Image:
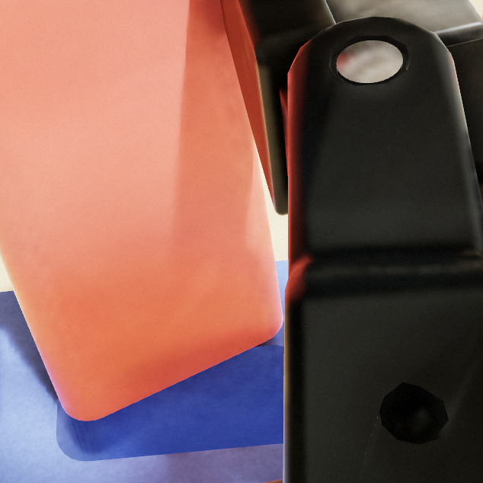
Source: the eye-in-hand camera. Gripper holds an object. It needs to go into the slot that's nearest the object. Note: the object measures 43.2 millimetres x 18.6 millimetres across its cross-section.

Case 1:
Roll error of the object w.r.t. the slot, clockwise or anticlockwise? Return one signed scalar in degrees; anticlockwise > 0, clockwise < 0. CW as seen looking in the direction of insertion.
20.8
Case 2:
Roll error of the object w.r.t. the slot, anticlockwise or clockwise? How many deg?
anticlockwise, 20.8°
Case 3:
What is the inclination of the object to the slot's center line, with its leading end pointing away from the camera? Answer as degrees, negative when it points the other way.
0.9
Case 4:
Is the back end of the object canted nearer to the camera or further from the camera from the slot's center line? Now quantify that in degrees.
nearer, 0.9°
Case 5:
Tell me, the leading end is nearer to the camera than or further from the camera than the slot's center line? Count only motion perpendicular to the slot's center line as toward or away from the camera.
further
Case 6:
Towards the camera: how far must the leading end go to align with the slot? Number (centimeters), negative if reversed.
1.05
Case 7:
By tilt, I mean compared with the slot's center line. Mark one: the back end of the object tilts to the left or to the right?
left
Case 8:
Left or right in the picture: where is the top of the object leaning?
Left
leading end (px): [165, 343]
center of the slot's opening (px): [183, 401]
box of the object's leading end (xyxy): [41, 264, 295, 433]
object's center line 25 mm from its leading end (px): [138, 250]
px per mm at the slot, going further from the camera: 4.7
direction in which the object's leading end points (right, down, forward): [0.21, 0.69, 0.70]
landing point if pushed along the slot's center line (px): [167, 355]
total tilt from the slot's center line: 3.9°
